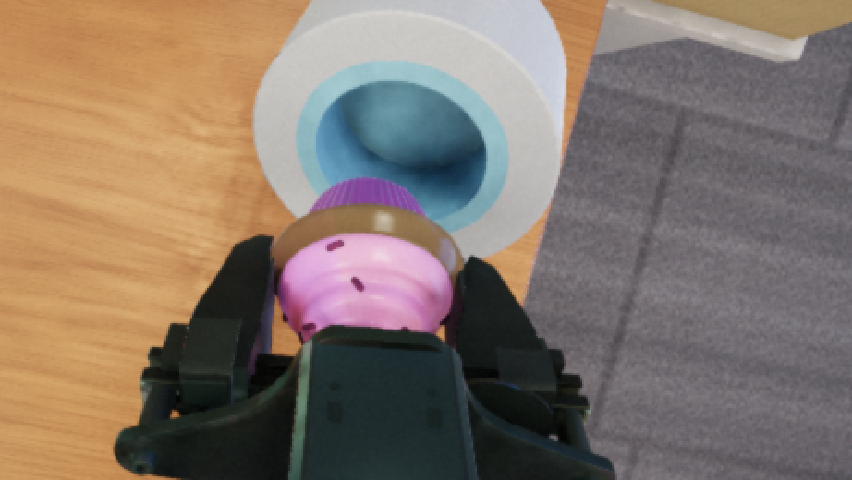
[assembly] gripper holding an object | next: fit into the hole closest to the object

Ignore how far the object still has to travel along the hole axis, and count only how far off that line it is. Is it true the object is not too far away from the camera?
No

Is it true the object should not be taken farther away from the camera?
Yes

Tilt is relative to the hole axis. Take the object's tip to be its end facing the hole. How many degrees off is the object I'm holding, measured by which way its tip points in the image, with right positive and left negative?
-12°

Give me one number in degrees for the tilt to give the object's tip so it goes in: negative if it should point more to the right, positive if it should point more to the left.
-12°

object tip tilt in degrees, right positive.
-12

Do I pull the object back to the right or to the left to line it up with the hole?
right

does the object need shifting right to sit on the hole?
yes

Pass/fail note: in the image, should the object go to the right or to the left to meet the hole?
To the right
